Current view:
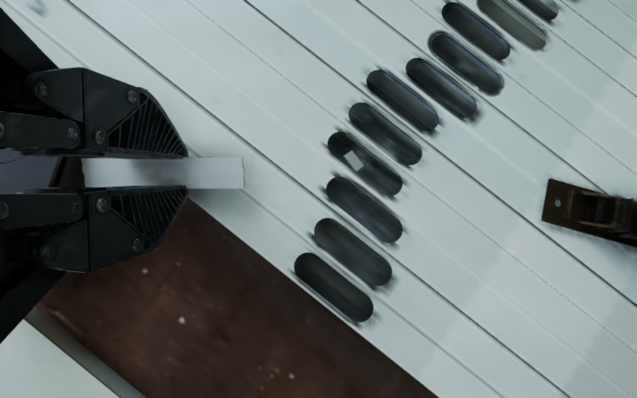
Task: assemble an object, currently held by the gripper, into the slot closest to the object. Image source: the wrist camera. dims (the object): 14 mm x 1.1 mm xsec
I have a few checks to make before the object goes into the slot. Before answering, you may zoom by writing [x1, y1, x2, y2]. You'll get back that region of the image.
[30, 80, 190, 240]
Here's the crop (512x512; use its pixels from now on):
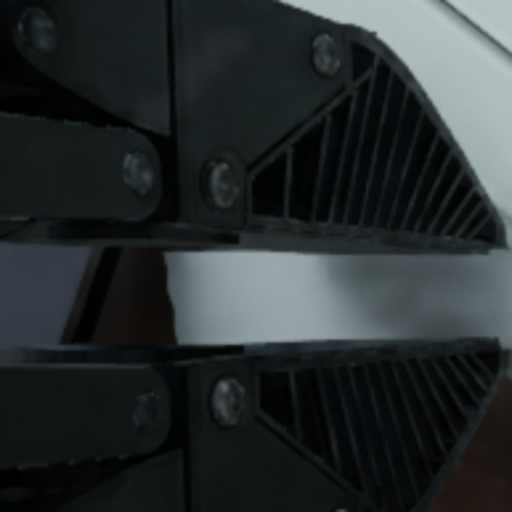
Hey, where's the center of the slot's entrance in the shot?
[98, 291]
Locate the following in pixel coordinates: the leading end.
[171, 299]
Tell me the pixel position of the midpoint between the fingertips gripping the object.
[425, 297]
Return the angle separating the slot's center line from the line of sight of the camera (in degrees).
62 degrees
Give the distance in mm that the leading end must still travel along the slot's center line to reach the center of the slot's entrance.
5 mm
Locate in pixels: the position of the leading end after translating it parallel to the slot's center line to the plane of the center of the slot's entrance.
[135, 291]
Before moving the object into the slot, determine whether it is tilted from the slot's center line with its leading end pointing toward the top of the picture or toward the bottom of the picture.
down
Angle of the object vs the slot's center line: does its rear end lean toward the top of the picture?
yes
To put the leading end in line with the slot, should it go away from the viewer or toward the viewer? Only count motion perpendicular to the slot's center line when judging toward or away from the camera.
toward
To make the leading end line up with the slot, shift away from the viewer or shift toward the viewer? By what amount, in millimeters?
toward, 9 mm
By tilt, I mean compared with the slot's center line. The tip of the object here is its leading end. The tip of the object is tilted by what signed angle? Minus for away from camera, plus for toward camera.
-10°
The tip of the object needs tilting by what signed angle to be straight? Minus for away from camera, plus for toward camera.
+10°
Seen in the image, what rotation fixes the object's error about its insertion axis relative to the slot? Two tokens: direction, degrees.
clockwise 25
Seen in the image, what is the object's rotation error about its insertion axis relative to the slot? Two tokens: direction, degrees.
anticlockwise 25
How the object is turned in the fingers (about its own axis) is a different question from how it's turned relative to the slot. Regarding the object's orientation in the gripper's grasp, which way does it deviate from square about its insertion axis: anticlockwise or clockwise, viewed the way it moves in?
Anticlockwise
